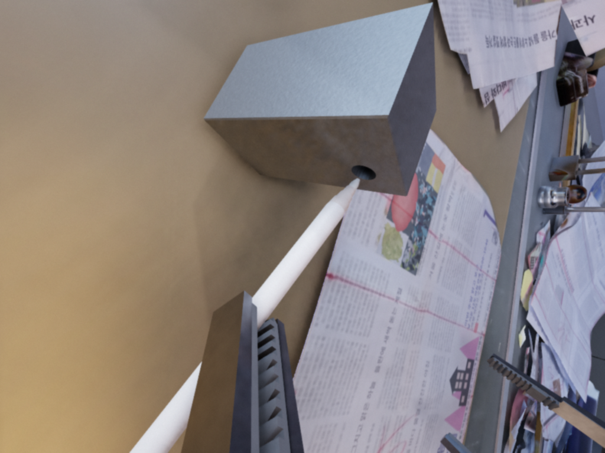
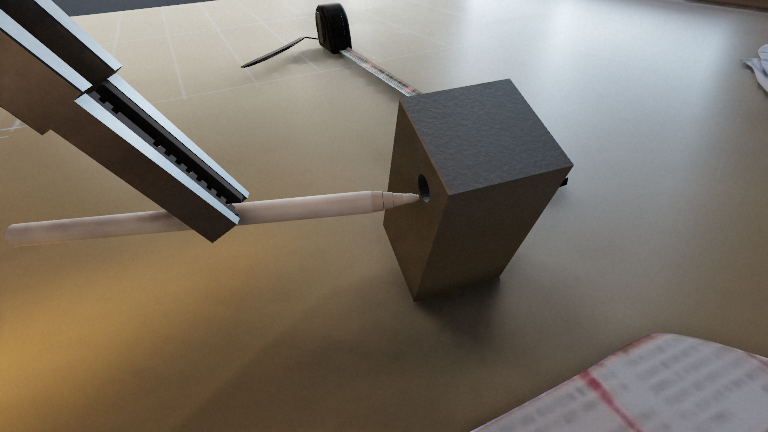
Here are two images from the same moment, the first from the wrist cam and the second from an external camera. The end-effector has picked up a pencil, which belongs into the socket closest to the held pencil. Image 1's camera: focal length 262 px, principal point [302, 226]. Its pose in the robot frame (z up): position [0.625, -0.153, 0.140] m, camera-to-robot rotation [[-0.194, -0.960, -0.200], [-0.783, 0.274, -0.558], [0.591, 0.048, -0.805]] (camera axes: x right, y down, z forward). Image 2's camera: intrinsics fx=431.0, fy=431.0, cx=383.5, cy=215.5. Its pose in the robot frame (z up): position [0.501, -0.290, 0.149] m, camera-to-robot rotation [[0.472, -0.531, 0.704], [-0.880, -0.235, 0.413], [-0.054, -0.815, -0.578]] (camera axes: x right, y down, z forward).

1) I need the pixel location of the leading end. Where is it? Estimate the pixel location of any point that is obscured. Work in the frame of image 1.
[358, 179]

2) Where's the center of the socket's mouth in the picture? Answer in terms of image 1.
[363, 172]

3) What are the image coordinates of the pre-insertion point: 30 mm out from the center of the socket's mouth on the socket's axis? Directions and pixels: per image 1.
[336, 240]

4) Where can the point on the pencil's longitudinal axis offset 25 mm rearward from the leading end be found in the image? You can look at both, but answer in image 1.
[324, 223]

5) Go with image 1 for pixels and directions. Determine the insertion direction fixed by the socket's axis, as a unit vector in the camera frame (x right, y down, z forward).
[0.39, -0.89, 0.23]

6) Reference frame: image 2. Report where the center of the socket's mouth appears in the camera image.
[423, 188]

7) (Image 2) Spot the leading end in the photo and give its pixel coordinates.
[419, 197]

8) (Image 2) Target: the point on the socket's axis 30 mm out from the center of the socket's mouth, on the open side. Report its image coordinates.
[341, 207]

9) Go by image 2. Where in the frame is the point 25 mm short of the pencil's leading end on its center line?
[349, 203]

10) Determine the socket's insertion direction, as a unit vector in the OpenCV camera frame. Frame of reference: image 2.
[0.94, -0.23, 0.24]

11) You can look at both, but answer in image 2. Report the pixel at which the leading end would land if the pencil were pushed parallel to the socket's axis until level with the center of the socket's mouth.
[425, 196]

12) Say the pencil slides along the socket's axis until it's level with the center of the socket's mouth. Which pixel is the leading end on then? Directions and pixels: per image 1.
[360, 175]

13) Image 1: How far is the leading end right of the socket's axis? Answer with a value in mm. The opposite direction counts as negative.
-0.9

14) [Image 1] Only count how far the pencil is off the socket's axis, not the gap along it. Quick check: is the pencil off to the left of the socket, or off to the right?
It's off to the left.

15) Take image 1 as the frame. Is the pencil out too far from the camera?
Yes

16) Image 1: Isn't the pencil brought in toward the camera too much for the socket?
No

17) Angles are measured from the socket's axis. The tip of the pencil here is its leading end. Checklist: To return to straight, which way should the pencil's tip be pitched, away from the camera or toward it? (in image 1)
The tip should be pitched 10° toward the camera.

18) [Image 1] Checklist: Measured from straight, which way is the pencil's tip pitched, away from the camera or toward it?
The tip is pitched 10° away from the camera.
